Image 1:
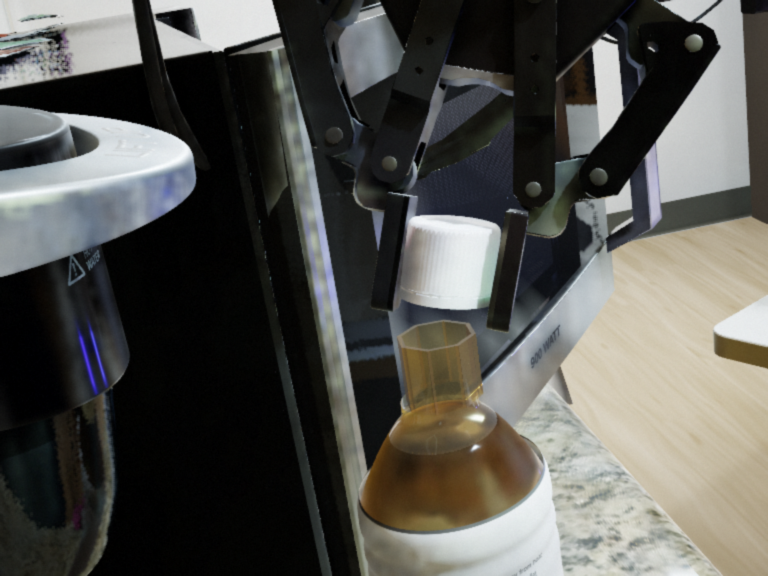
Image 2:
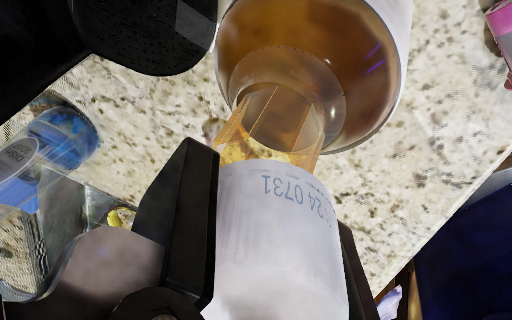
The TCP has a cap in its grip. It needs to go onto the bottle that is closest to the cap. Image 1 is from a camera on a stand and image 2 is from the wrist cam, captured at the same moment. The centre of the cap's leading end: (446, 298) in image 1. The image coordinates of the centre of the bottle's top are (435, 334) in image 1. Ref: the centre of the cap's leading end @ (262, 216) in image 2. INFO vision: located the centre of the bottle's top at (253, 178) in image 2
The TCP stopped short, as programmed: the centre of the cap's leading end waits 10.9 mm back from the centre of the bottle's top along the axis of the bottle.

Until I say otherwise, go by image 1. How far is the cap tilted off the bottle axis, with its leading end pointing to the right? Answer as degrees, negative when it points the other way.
-12
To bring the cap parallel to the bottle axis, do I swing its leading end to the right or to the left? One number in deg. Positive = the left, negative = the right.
-12
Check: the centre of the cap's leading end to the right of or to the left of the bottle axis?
Right
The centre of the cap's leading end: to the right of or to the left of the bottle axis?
Right
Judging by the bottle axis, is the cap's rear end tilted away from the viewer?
Yes
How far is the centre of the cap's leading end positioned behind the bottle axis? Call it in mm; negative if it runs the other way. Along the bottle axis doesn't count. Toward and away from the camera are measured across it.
2.2
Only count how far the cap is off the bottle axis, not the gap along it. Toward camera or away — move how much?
2.2 mm toward the camera.
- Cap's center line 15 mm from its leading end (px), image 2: (257, 275)
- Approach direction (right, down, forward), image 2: [0.31, -0.58, 0.75]
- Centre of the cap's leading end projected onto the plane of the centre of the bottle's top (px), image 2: (276, 184)
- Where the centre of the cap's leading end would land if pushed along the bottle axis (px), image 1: (451, 330)
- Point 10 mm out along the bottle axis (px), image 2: (238, 206)
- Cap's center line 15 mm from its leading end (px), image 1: (450, 252)
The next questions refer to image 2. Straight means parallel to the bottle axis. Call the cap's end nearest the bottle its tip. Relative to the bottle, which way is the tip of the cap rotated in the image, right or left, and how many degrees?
Left, 13 degrees
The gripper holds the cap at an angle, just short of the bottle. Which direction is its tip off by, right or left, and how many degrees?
Left, 13 degrees
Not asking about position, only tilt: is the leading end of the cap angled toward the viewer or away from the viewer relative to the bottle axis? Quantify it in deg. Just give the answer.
Away, 5°
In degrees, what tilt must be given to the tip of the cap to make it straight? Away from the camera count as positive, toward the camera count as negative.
-5°
